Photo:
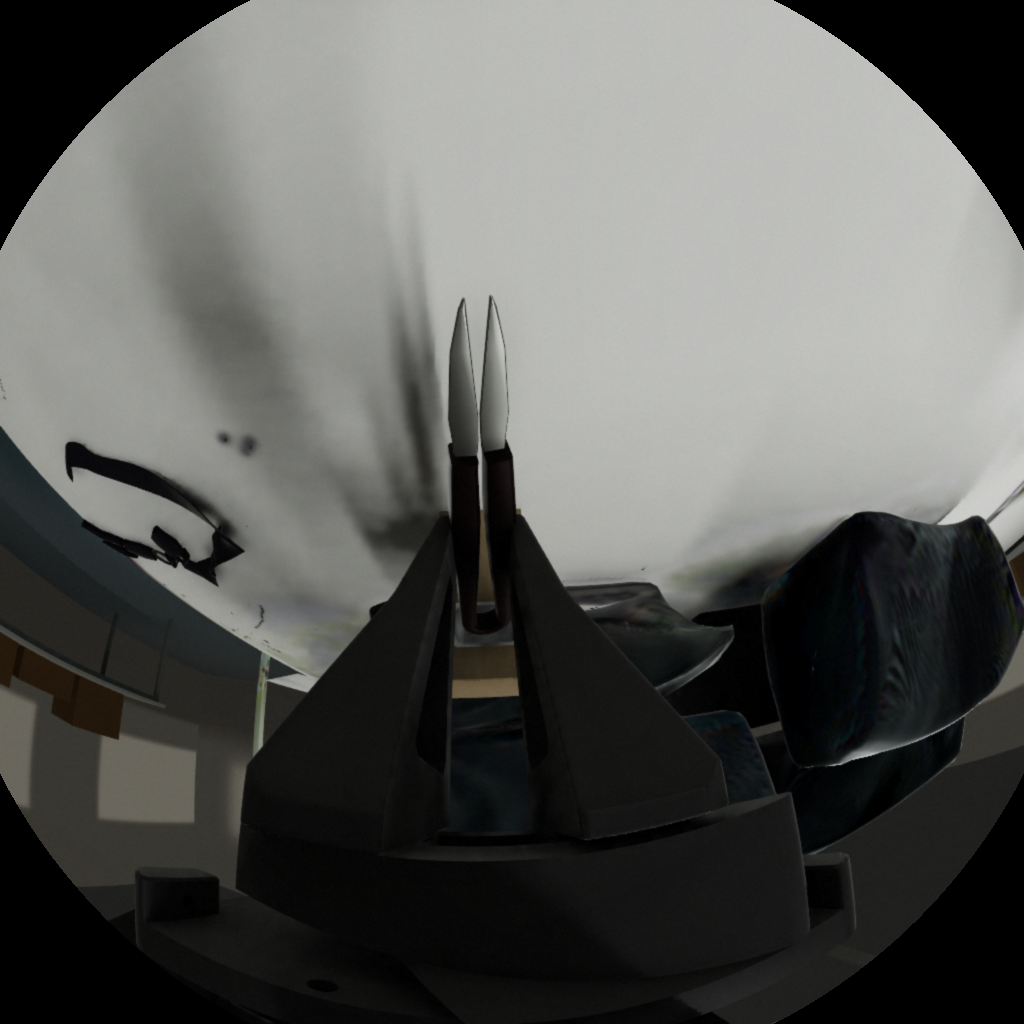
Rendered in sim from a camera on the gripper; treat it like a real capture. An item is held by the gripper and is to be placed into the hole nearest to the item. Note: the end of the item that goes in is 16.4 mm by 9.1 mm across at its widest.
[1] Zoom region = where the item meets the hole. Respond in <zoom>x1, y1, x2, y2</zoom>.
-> <zoom>370, 490, 600, 720</zoom>
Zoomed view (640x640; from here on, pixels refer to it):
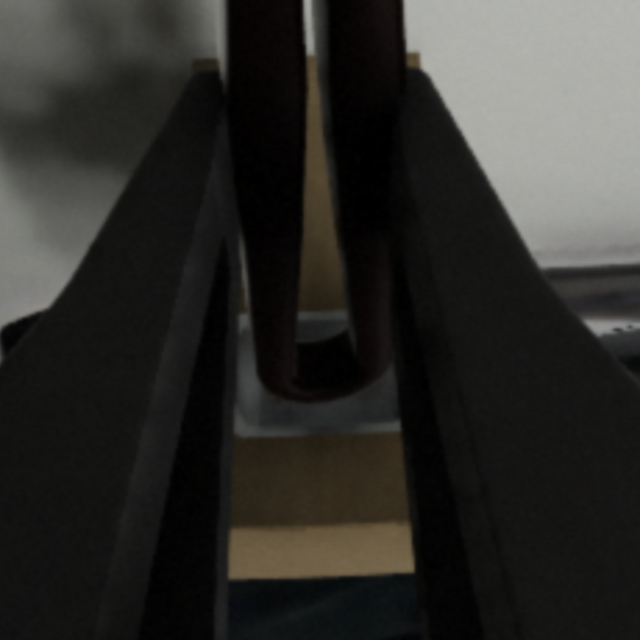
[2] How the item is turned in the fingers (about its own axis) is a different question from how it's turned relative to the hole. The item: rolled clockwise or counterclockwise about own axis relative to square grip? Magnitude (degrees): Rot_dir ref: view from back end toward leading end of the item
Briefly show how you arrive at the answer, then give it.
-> Across its leading end, its midline runs from (288, 385) to (358, 373)
Square in the fingers, that would run from (287, 380) to (358, 378)
So it's rolled about 10° counterclockwise
=> Counterclockwise, 10°
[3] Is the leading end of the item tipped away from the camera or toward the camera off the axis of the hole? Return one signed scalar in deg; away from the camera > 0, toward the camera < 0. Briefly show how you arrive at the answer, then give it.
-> Leading end at (323, 379)
50 mm back along its center line: (311, 104)
If it were straight, that would be at (311, 187)
The difference has a component of 88.3 px away from the camera
At about 9.74 px/mm, that's 88.3 / 9.74 = 9.1 mm
Its back end leans asin(9.1 / 50) = 10° that way, so its leading end points toward the camera
=> -10
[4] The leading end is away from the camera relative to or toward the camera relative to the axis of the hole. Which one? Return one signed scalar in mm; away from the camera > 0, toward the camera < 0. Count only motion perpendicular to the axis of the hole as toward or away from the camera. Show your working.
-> Leading end at (323, 379), hole at (322, 371)
Gap along the axis ≈ 3.7 mm
Pushed straight in, it lands at (324, 388)
Its miss has a component of 17.3 px toward the camera
Scale that way ≈ 7.25 px/mm
Offset = 17.3 / 7.25 = 2.4 mm
=> -2.4
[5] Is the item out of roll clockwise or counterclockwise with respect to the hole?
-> Counterclockwise
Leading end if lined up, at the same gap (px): (321, 362)
